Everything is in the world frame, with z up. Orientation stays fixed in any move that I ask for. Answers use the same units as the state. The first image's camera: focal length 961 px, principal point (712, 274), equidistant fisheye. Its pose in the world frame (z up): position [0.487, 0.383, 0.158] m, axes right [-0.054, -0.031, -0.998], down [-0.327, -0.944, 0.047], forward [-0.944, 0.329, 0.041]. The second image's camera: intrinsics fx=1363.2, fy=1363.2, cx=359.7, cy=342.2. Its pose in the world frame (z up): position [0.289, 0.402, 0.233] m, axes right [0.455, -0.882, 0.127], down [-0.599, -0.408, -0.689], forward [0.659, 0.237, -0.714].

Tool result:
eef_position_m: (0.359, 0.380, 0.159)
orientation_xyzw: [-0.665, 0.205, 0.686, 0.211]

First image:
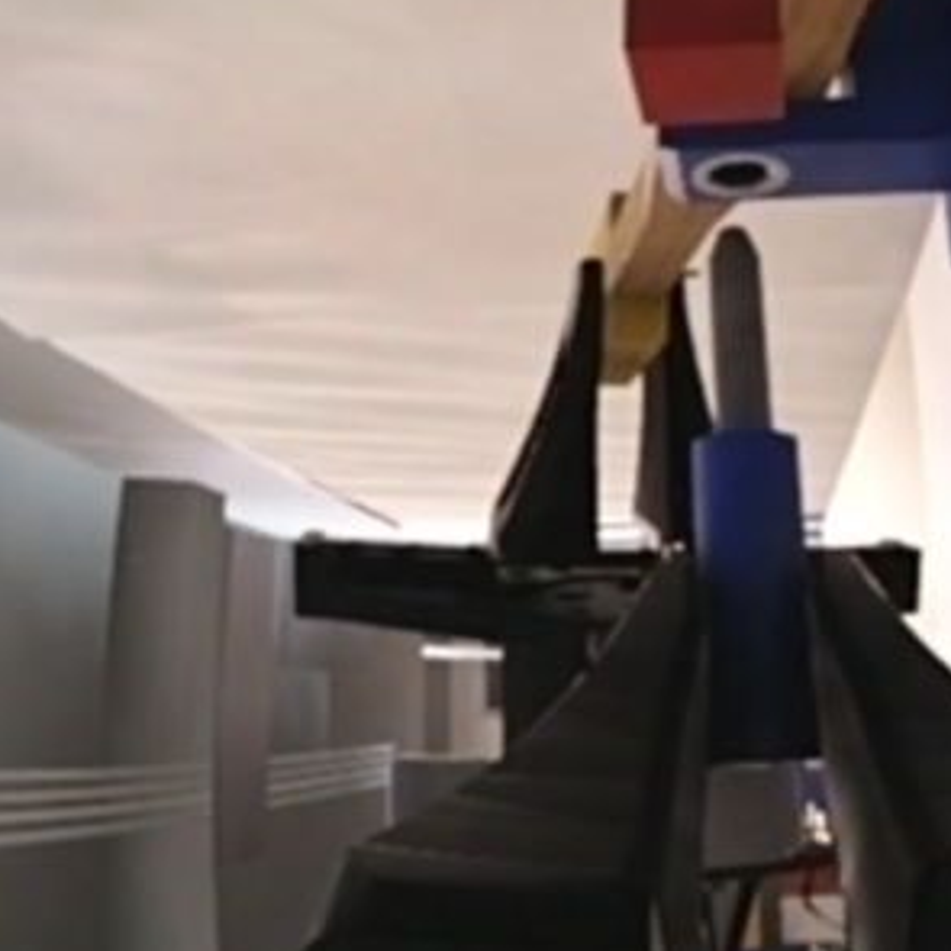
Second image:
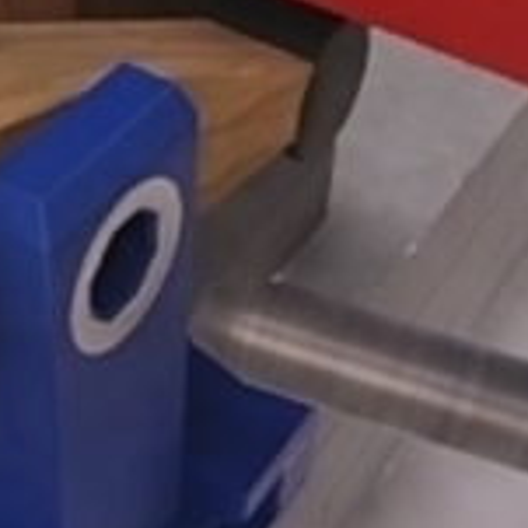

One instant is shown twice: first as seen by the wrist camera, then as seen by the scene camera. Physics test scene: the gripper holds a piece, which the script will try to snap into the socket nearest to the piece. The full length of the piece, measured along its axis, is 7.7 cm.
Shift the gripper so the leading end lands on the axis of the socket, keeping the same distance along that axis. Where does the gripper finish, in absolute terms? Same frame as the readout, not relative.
(0.362, 0.380, 0.157)
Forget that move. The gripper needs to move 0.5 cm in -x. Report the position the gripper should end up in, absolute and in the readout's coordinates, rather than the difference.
(0.354, 0.380, 0.159)
